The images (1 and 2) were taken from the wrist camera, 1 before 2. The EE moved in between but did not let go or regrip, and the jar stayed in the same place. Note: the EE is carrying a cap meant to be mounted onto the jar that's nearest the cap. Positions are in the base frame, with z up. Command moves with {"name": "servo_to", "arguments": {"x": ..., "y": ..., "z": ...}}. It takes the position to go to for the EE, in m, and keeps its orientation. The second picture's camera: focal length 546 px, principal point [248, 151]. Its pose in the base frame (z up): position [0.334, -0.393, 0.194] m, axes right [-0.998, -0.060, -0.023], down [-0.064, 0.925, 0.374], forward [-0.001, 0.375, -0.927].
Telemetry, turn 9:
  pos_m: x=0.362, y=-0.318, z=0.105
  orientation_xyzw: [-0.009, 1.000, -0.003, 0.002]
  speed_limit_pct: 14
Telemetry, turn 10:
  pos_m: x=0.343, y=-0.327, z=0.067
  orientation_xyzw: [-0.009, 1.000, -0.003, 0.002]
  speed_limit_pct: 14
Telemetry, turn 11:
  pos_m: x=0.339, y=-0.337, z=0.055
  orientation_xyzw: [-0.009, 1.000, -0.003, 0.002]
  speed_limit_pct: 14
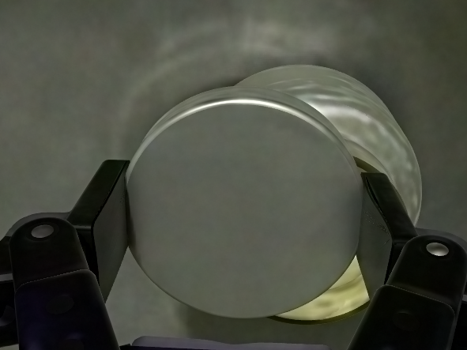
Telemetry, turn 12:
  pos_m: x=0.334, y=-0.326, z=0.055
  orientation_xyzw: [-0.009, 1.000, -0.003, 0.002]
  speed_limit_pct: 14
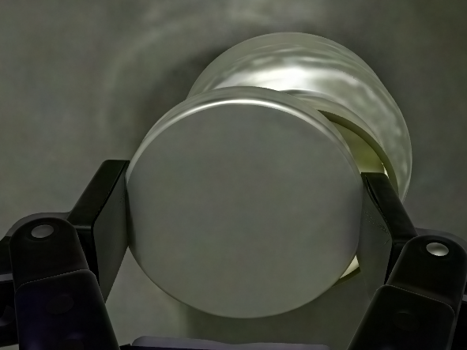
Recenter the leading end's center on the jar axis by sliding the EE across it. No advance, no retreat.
{"name": "servo_to", "arguments": {"x": 0.320, "y": -0.323, "z": 0.055}}
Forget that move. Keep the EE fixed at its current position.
{"name": "servo_to", "arguments": {"x": 0.334, "y": -0.326, "z": 0.055}}
